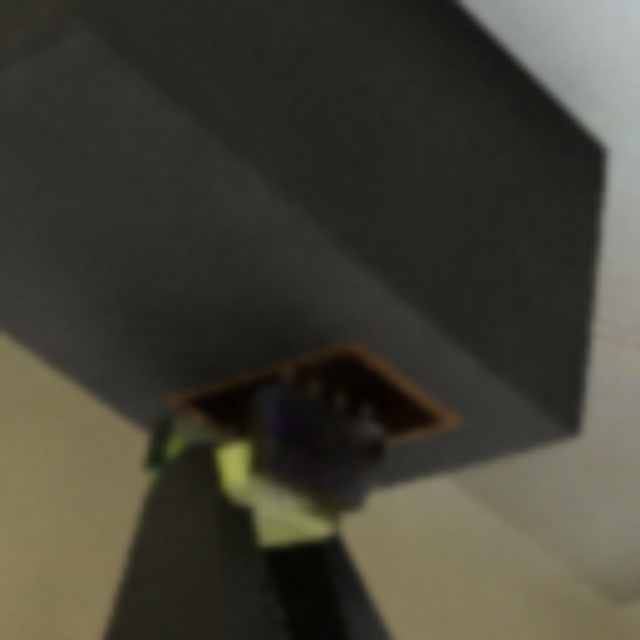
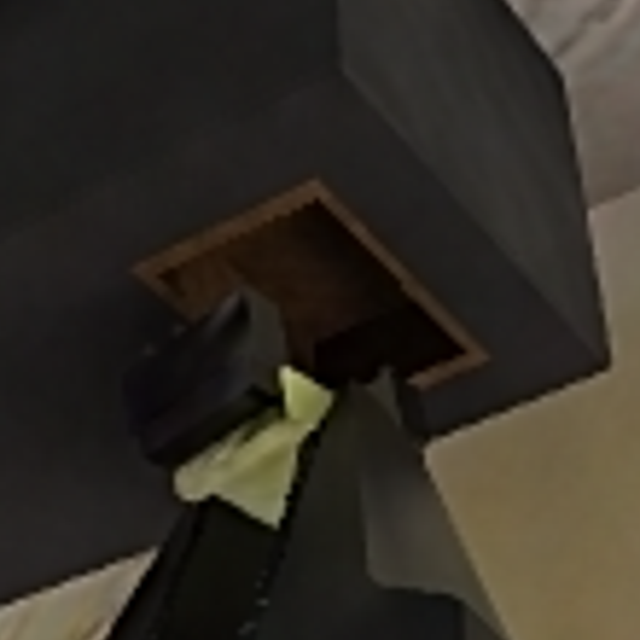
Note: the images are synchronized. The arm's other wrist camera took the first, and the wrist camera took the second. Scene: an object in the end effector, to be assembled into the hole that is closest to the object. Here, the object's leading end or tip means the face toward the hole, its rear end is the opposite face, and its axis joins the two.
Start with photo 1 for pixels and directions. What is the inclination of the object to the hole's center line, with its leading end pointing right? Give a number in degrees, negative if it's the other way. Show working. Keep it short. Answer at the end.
Leading end at (272, 405)
10 mm back along its center line: (247, 523)
If it were straight, that would be at (246, 516)
The difference has a component of 2.2 px right
At about 13.37 px/mm, that's 2.2 / 13.37 = 0.2 mm
Its rear end leans asin(0.2 / 10) = 1° that way, so its leading end points left
Answer: -1
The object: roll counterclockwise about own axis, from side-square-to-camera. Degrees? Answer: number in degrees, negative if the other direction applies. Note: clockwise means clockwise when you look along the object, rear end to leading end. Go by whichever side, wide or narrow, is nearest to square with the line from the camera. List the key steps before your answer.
Across its leading end, its midline runs from (230, 385) to (313, 424)
Square to the camera, that would run from (220, 394) to (325, 415)
So it's rolled about 34° clockwise
Answer: -34
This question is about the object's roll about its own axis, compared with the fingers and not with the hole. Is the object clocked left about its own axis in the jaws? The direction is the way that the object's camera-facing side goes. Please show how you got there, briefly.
Across its leading end, its midline runs from (230, 385) to (313, 424)
Square in the fingers, that would run from (233, 384) to (310, 425)
So it's rolled about 5° left
Answer: Yes
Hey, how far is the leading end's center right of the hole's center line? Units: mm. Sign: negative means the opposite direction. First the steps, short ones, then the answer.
Leading end at (272, 405), hole at (312, 412)
Gap along the axis ≈ 1.4 mm
Pushed straight in, it lands at (276, 390)
Its miss has a component of 40.2 px left
Scale that way ≈ 12.72 px/mm
Offset = 40.2 / 12.72 = 3.2 mm
Answer: -3.2
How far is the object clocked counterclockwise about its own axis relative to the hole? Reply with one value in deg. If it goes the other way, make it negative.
8
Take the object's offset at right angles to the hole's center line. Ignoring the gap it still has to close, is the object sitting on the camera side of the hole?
Yes
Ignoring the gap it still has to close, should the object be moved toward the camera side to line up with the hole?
No
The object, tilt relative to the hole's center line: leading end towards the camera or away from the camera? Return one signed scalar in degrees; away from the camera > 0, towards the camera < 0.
-8
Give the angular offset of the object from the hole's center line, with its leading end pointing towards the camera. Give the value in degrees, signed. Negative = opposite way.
8
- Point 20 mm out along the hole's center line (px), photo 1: (261, 639)
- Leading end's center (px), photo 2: (269, 358)
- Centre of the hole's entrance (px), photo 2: (316, 315)
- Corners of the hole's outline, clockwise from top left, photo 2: (155, 275), (316, 199), (468, 352), (316, 415)
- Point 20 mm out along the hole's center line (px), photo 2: (326, 592)
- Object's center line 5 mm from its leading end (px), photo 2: (281, 422)
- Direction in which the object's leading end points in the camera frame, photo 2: [-0.16, -0.75, 0.64]
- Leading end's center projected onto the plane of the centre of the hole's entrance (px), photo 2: (269, 341)
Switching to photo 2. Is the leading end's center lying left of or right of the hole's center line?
Left
